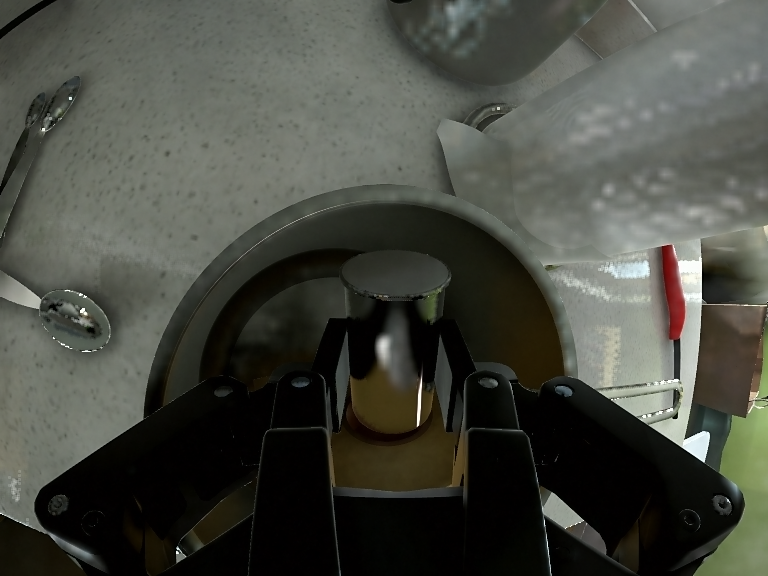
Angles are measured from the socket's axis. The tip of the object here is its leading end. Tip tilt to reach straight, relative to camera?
4° toward the camera.

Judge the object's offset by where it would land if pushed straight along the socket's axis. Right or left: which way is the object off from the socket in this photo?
It's off to the right.
